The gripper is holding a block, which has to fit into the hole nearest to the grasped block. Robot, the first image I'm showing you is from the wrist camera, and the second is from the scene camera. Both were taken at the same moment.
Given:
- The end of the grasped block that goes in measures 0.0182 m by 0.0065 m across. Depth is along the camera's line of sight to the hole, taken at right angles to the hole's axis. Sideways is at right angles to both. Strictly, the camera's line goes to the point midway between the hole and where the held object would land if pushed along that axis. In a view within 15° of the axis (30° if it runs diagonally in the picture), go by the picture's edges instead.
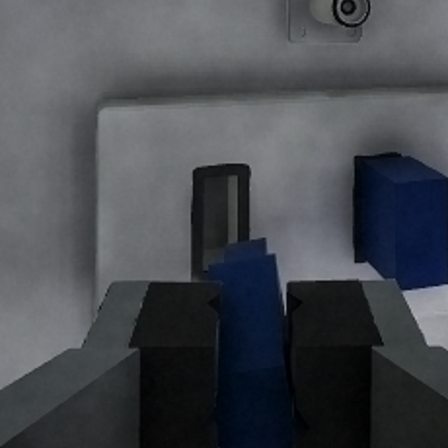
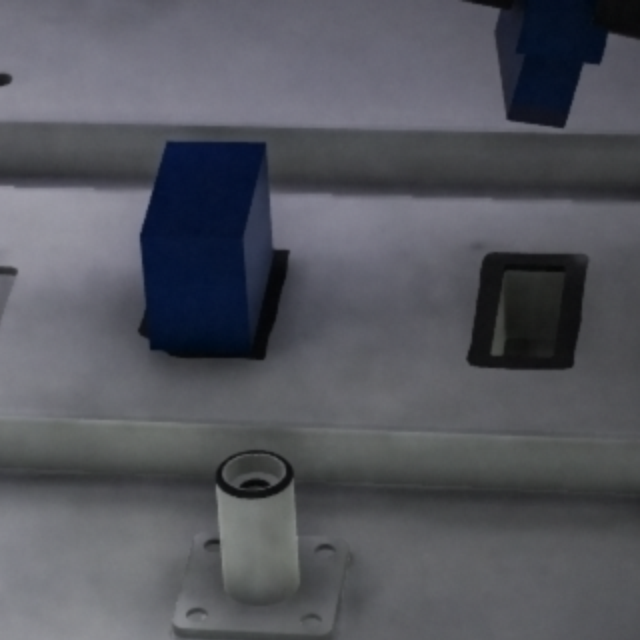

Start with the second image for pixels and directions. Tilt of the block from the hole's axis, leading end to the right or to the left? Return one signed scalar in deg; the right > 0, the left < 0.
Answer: -14
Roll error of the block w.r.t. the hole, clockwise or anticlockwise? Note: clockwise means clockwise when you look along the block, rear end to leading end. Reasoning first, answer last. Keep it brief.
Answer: Across its leading end, its midline runs from (500, 74) to (557, 83)
Matched to the hole, that would run from (500, 72) to (557, 85)
So it's rolled about 10° anticlockwise
=> anticlockwise
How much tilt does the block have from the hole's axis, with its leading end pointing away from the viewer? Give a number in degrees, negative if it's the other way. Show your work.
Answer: If it were straight, the block would be seen about 60° from end-on
It's seen about 59° from end-on
Its rear end leans 60 - 59 = 1° toward the viewer, so its leading end points away from the viewer
=> 1
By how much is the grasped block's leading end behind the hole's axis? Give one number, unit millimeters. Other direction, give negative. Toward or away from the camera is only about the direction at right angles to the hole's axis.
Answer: -0.2
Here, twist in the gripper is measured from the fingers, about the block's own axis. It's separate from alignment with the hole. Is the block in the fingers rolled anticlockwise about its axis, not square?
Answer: yes
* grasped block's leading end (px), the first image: (255, 299)
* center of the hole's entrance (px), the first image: (221, 223)
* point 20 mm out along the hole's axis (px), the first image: (242, 267)
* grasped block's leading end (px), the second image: (528, 79)
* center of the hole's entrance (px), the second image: (528, 309)
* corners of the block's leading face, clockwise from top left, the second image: (494, 30), (550, 39), (564, 128), (506, 120)
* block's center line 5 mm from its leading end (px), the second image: (539, 41)
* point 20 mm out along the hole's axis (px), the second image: (526, 163)
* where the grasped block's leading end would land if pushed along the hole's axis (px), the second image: (532, 310)
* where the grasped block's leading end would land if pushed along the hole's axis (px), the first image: (218, 223)
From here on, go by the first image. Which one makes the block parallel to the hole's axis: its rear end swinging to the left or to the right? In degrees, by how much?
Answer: right, 13°
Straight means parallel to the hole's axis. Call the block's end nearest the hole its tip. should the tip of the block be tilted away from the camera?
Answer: no
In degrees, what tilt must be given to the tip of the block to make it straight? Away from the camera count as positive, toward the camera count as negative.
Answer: -7°
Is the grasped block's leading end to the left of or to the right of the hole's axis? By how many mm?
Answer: left, 0.4 mm
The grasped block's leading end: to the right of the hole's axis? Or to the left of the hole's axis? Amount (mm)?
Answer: left, 0.4 mm
